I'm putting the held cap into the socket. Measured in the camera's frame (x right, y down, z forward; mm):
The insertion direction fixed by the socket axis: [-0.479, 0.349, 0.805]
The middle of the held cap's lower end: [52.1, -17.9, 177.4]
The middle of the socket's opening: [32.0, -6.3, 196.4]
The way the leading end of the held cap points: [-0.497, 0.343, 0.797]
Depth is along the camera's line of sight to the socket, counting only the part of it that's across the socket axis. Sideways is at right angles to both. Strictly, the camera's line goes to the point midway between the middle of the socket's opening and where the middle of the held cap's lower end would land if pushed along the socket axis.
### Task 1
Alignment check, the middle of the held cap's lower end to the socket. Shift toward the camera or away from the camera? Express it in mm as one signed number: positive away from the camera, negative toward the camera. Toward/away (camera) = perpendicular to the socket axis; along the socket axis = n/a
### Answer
-7.6
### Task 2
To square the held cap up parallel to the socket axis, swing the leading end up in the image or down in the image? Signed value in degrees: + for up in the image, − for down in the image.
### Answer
-1
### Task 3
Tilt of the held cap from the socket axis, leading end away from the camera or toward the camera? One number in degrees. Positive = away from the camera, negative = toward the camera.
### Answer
-1
